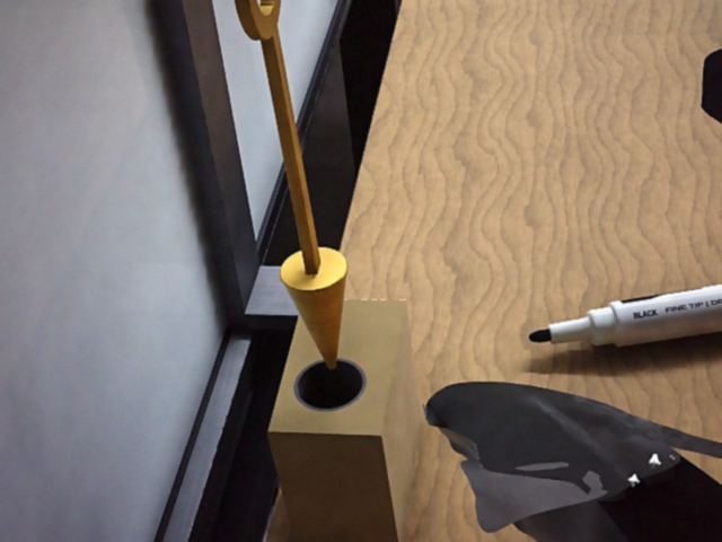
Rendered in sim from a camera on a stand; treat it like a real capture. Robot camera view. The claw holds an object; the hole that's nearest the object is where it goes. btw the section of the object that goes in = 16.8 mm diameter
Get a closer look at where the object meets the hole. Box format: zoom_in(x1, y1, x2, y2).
zoom_in(170, 210, 440, 480)
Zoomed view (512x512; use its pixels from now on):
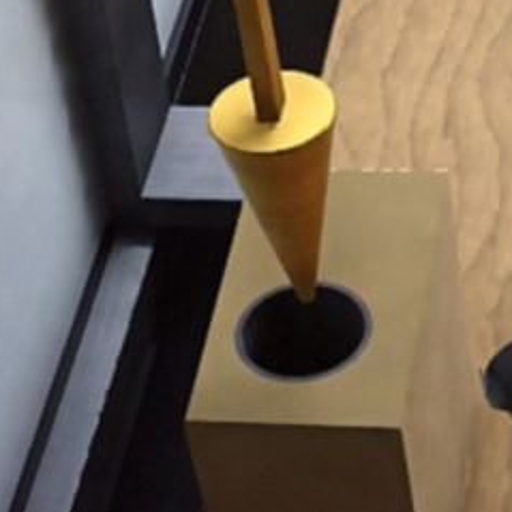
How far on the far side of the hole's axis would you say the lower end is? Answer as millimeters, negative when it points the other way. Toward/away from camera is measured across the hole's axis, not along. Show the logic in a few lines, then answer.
Lower end at x=307, y=299, hole at x=303, y=330
Gap along the axis ≈ 7.7 mm
Pushed straight in, it lands at x=314, y=337
Its miss has a component of 9.0 px to the near side
Scale that way ≈ 5.11 px/mm
Offset = 9.0 / 5.11 = 1.8 mm
So: -1.8
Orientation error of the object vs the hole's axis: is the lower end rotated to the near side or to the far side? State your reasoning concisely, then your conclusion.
If it were straight, the object would be seen about 45° from end-on
It's seen about 47° from end-on
Its top leans 47 - 45 = 2° to the far side, so its lower end points to the near side
So: near side
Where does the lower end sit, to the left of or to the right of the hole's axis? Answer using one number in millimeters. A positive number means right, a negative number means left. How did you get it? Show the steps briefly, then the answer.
Lower end at x=307, y=299, hole at x=303, y=330
Gap along the axis ≈ 7.7 mm
Pushed straight in, it lands at x=314, y=337
Its miss has a component of 10.0 px right
Scale that way ≈ 7.1 px/mm
Offset = 10.0 / 7.1 = 1.4 mm
So: 1.4
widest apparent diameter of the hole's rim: 126 px
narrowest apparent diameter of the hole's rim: 90 px
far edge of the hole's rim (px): x=294, y=286
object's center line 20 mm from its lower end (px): x=287, y=191
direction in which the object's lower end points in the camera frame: [0.12, 0.77, 0.63]
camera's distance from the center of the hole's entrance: 32.6 cm
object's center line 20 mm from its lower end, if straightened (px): x=287, y=194
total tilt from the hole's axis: 2°
